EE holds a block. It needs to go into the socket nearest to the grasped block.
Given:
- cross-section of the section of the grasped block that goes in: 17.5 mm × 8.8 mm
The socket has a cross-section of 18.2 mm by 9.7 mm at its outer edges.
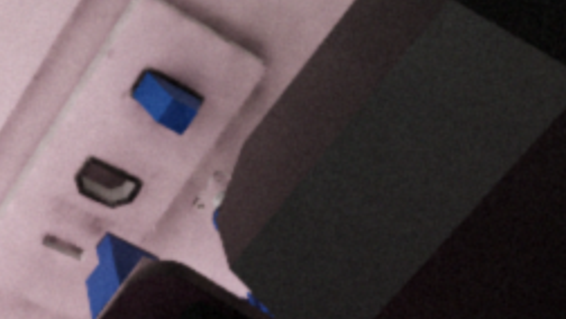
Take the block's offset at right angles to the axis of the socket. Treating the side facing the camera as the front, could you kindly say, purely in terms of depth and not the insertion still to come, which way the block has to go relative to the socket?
Toward the back
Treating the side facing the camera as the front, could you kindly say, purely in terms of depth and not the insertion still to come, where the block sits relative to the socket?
In front of it
